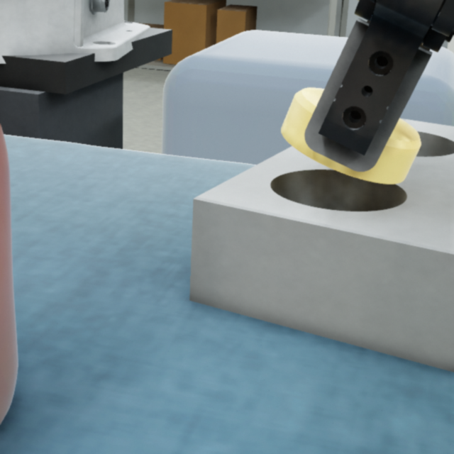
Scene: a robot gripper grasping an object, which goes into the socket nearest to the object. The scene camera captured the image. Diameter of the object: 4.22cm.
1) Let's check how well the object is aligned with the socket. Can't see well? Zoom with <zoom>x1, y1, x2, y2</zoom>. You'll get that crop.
<zoom>184, 30, 454, 300</zoom>
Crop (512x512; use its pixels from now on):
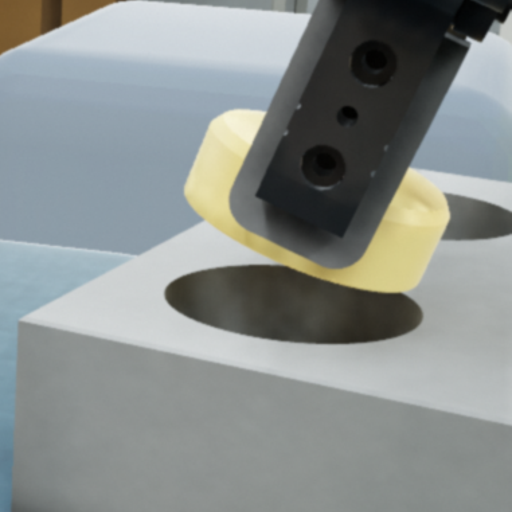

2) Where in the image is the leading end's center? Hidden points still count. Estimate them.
(300, 236)

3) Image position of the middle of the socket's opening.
(293, 301)

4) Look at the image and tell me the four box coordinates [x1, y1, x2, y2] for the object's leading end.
[181, 184, 418, 293]

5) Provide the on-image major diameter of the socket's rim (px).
260

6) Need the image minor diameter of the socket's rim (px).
75

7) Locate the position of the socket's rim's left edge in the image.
(164, 289)

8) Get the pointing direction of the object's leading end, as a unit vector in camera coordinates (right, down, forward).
[-0.31, 0.87, 0.38]

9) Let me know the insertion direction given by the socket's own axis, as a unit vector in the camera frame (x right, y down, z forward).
[-0.05, 0.94, 0.35]

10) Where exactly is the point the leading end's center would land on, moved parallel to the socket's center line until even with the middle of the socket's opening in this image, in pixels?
(294, 301)

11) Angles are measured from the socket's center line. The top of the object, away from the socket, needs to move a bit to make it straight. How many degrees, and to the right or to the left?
15° to the left

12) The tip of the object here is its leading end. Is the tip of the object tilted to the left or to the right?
The tip is tilted to the left.

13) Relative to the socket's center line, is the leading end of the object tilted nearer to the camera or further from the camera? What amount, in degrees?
1° further
